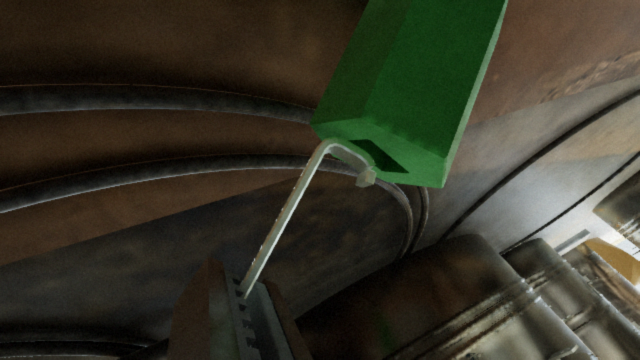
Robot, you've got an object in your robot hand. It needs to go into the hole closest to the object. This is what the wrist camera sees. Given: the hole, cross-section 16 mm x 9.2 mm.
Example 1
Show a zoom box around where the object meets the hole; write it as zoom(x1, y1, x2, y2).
zoom(220, 70, 510, 360)
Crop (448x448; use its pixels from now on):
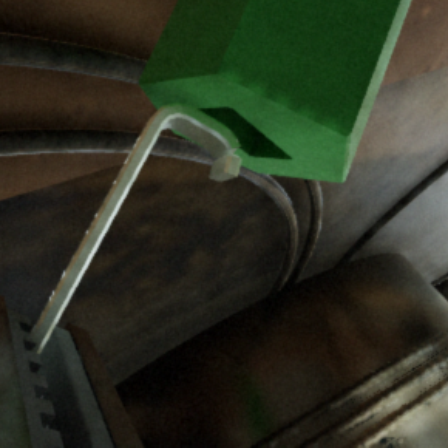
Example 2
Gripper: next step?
Swing the object's back end 3 degrees right, pivoting on its leading end. Twist it 27 degrees clockwise, as seen from its back end. Shift the object 6.2 mm right and 1.0 mm to the far side. Then push it straight in.
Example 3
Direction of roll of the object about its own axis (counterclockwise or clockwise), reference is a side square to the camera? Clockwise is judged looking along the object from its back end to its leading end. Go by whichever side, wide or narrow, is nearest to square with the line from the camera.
Clockwise
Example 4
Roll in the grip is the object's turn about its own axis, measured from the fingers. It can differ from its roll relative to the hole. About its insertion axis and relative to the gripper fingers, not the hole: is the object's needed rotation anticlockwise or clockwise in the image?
clockwise
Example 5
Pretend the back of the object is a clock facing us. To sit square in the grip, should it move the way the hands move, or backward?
It should move the way the hands move, 24°.
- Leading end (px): [203, 122]
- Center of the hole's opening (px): [241, 134]
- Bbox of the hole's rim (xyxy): [188, 106, 294, 160]
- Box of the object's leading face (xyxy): [163, 94, 246, 146]
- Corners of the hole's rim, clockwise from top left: [188, 108], [230, 106], [294, 160], [250, 156]
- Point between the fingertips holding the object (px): [14, 349]
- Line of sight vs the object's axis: 71 degrees
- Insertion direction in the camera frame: [0.41, -0.89, 0.19]
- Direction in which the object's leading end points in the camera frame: [0.46, -0.87, 0.19]
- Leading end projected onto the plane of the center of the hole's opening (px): [205, 117]
